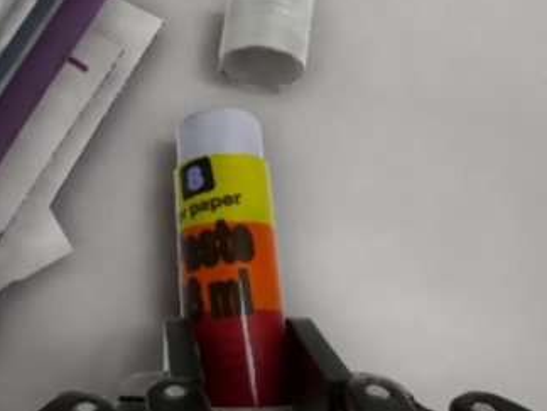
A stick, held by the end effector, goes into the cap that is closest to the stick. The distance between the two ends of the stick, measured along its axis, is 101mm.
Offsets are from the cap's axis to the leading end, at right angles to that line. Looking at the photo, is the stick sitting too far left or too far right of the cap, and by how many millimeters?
Too far left, 11 mm

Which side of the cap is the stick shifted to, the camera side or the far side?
The camera side, 4 mm.

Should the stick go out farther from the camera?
Yes

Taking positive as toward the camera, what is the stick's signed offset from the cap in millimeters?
+4 mm

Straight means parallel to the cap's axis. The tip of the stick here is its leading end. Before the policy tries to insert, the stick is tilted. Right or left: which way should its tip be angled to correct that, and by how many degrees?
Right, 12 degrees

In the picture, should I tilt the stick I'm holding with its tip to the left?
No

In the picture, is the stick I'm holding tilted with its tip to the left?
Yes
